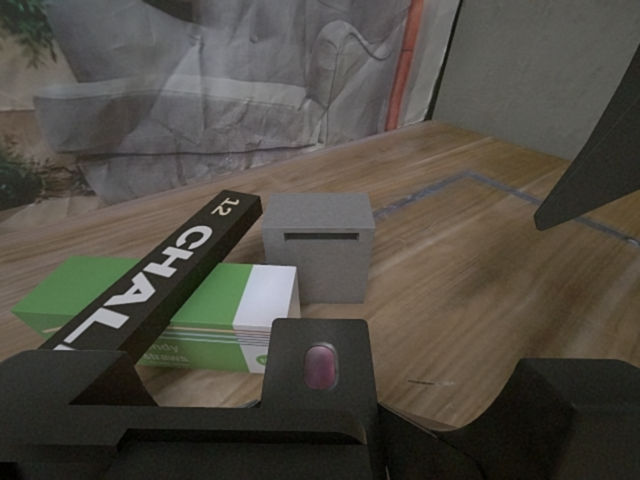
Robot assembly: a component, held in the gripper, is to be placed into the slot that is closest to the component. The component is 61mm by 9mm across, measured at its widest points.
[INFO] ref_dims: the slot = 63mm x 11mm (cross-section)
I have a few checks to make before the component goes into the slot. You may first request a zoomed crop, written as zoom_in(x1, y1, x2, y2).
zoom_in(170, 210, 440, 480)
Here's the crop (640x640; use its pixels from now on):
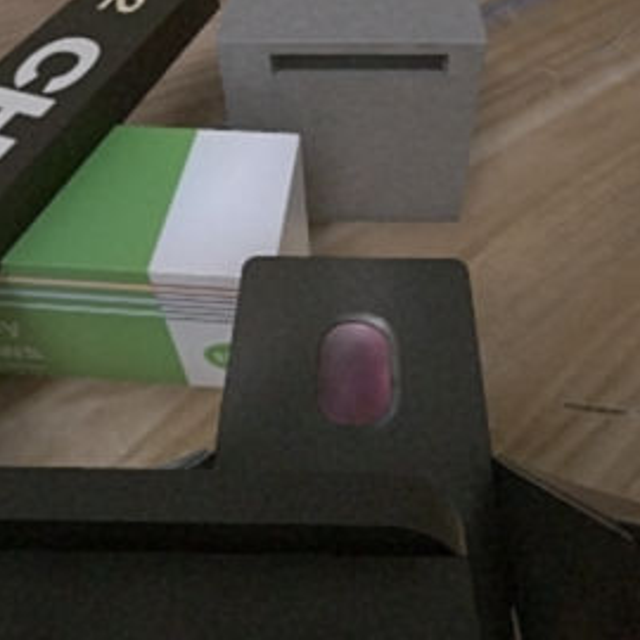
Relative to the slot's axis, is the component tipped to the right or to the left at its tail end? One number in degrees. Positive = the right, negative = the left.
0
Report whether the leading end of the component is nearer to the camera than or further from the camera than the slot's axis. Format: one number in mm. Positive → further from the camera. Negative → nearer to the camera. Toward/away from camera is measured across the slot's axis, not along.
9.4
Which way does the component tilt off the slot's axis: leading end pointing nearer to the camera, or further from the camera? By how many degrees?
3° nearer
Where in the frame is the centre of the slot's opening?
(359, 66)
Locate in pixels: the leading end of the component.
(355, 264)
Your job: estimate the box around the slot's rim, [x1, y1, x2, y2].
[269, 53, 449, 78]
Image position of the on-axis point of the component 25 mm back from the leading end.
(354, 356)
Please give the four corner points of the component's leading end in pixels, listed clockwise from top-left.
(246, 254), (464, 257), (460, 274), (250, 271)
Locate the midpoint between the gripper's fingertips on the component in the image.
(348, 470)
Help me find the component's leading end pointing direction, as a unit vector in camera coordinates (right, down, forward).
[0.01, -0.69, 0.72]
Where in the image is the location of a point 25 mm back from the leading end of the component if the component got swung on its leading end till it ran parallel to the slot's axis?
(354, 353)
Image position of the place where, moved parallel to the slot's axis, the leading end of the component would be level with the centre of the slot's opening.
(358, 85)
